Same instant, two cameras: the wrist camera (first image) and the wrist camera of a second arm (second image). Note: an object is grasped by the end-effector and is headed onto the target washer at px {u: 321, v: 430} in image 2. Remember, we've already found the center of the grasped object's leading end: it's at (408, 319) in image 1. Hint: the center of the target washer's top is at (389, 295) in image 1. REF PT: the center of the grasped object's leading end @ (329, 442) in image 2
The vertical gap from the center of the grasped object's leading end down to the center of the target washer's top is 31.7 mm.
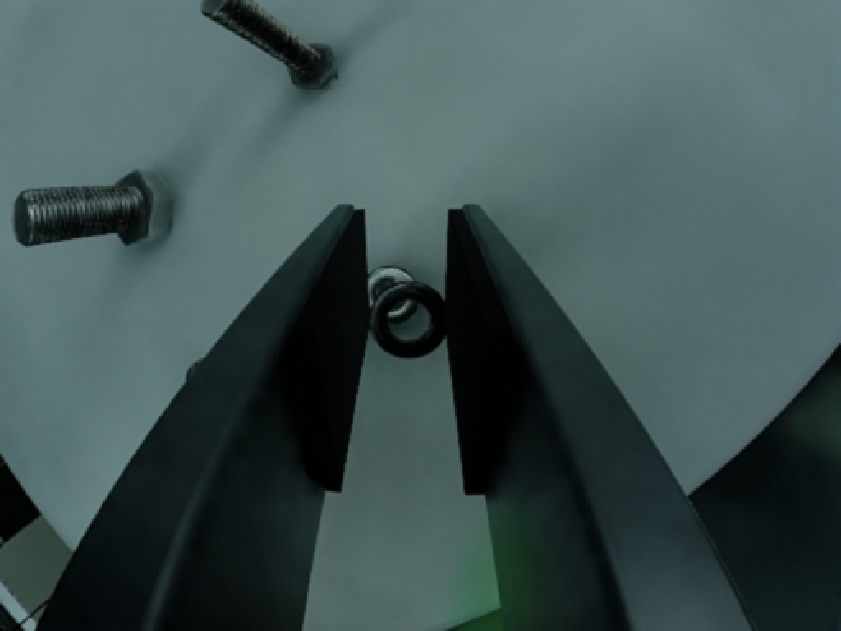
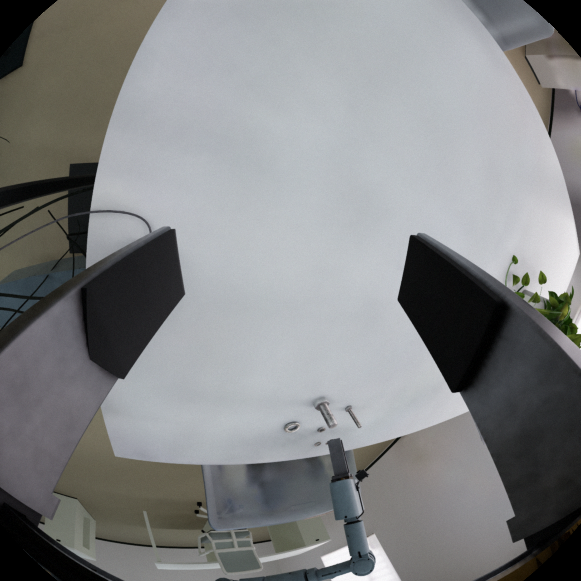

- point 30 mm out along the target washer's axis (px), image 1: (361, 319)
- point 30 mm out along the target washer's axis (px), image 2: (326, 440)
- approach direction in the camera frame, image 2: [-0.30, -0.43, 0.85]
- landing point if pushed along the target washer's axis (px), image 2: (323, 431)
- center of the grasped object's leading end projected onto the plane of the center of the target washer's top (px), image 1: (428, 293)

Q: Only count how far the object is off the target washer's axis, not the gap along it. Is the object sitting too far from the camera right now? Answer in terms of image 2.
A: Yes

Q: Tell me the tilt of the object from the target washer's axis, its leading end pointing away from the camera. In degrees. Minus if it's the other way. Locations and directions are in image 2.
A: -10

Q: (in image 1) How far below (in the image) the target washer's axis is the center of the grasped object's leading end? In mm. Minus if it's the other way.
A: -1.0

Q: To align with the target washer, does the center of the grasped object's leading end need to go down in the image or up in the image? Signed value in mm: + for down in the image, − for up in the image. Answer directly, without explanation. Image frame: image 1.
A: 1.0

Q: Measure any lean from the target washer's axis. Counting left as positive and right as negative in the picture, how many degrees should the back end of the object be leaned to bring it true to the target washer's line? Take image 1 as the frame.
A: 10°

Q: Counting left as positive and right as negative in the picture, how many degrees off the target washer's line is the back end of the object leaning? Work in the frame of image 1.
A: -10°
